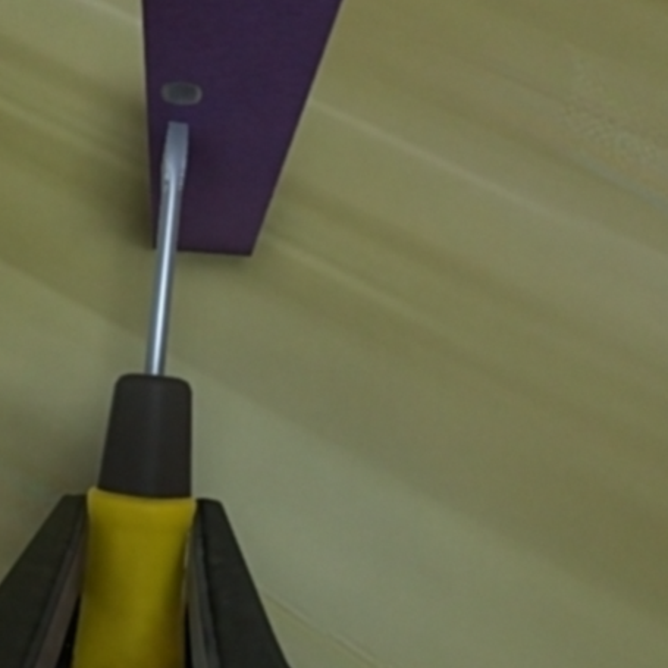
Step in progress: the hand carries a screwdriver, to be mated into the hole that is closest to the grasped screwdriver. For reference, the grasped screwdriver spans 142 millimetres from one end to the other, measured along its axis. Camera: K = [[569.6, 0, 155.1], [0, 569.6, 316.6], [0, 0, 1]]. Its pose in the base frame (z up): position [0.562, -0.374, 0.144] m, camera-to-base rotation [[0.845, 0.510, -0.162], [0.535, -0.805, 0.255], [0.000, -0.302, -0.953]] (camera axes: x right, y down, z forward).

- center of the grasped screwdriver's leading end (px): (178, 123)
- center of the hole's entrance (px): (181, 93)
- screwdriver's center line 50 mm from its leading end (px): (151, 403)
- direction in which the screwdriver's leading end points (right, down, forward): [0.10, -0.98, 0.16]
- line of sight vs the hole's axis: 50.9°

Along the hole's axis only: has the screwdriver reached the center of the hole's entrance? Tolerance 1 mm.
yes
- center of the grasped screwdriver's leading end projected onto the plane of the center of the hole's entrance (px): (178, 120)
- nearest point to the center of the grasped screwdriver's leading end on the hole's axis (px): (180, 96)

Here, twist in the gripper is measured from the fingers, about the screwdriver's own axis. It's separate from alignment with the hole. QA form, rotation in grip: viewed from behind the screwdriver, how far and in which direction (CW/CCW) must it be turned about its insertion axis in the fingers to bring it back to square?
8.0° CCW

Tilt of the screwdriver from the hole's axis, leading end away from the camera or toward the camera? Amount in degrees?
toward, 8.2°

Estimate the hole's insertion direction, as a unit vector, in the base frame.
[-0.46, 0.89, 0.00]

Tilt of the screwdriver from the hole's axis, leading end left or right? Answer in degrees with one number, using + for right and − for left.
0.5

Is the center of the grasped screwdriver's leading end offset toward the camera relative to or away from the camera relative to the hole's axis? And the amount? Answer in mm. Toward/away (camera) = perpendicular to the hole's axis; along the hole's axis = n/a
away, 7.2 mm

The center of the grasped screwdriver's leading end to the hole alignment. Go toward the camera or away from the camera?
toward

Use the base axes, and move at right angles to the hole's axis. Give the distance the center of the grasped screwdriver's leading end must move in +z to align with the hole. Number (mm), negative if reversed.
7.2

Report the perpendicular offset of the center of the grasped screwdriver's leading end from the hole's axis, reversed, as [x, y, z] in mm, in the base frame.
[0.1, 0.1, 7.2]
